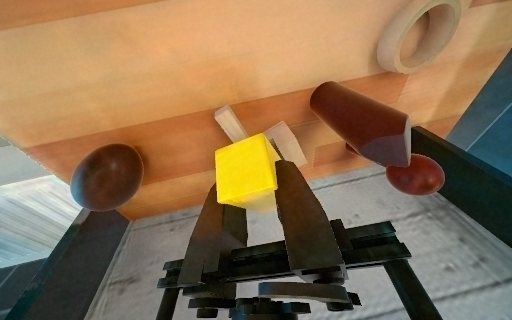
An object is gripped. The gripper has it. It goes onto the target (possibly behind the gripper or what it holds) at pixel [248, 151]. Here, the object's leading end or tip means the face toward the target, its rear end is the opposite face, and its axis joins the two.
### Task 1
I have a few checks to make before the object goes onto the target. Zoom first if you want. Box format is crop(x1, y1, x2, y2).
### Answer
crop(170, 80, 320, 230)
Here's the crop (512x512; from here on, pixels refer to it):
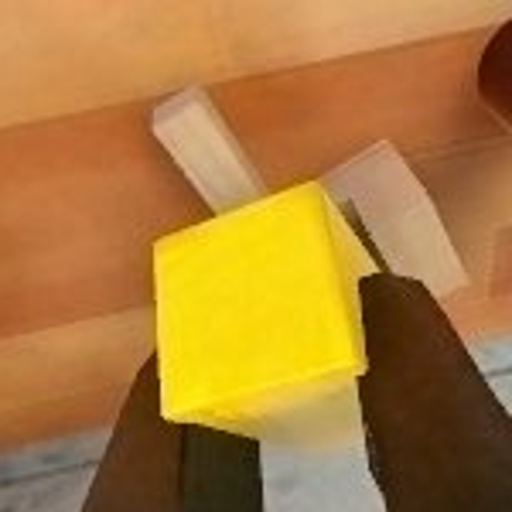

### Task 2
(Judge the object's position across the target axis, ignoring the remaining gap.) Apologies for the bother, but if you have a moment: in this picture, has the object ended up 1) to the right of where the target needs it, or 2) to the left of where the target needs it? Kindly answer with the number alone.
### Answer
1

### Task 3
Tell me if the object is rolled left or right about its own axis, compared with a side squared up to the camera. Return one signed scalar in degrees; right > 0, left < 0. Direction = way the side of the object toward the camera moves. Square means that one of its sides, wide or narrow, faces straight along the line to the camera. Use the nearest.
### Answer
-18

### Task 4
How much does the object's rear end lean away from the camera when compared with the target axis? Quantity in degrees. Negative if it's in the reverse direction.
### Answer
23

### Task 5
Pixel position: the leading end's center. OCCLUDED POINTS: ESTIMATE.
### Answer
(301, 277)

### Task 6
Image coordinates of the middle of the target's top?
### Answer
(266, 244)

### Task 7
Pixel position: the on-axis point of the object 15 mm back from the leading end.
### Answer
(313, 347)

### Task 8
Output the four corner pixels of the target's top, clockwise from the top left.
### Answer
(149, 131), (201, 101), (349, 325), (311, 343)

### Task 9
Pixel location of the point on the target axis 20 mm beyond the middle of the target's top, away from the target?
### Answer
(280, 305)

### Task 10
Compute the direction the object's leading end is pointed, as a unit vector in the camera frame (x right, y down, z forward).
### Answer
[-0.15, -0.88, 0.45]

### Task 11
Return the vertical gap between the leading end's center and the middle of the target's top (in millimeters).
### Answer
13.5

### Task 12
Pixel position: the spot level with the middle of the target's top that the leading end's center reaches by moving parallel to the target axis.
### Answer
(290, 239)
